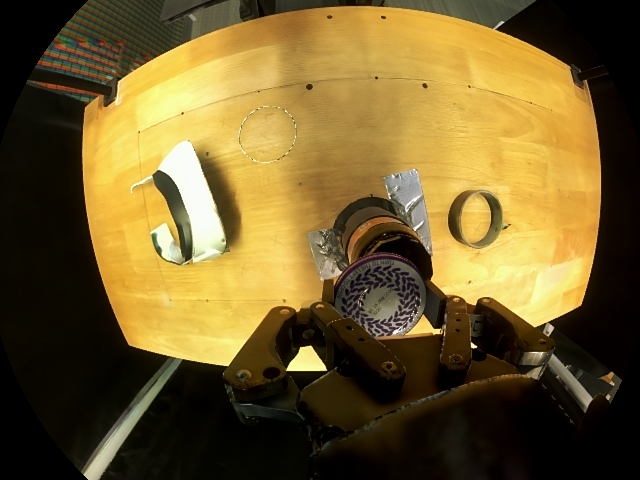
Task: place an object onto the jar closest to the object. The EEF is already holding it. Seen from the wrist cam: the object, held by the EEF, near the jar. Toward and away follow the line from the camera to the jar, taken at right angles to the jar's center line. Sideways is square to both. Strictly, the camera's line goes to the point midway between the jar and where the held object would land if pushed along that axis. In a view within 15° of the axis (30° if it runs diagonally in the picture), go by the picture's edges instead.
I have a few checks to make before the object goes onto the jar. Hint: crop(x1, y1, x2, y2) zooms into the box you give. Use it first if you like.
crop(270, 170, 480, 380)
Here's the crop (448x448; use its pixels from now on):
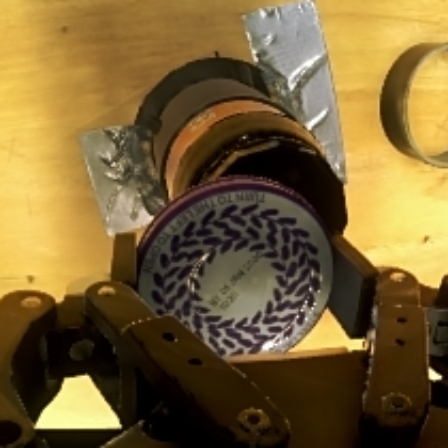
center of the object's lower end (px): [233, 275]
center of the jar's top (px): [274, 225]
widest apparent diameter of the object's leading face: 203 px
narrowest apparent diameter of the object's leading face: 177 px
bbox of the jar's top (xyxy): [193, 145, 348, 295]
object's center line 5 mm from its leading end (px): [236, 281]
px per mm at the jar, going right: 2.7
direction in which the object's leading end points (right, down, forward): [0.06, -0.18, 0.98]
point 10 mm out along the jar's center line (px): [281, 236]
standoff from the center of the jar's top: 22.6 mm
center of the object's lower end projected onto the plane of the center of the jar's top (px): [222, 245]
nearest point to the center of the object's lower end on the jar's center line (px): [291, 251]
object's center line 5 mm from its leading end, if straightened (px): [236, 282]
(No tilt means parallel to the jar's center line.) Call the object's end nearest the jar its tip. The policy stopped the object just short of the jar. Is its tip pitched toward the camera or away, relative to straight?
Its tip is pitched away from the camera.
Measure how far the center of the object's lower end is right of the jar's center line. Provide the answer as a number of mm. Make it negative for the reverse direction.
-20.2
